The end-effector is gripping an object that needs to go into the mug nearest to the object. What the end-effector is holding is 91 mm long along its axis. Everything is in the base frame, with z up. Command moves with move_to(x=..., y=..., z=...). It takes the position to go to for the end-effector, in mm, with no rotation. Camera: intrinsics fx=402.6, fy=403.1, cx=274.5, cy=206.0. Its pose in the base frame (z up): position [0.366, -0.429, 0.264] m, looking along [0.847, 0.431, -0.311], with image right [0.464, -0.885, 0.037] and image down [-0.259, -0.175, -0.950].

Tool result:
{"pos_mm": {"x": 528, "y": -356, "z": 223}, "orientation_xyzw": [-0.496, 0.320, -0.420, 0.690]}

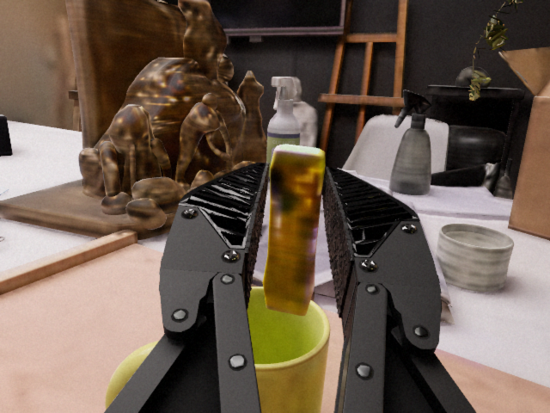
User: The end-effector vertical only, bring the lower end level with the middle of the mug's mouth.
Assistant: move_to(x=528, y=-356, z=209)
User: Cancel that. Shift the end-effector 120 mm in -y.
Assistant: move_to(x=528, y=-476, z=223)
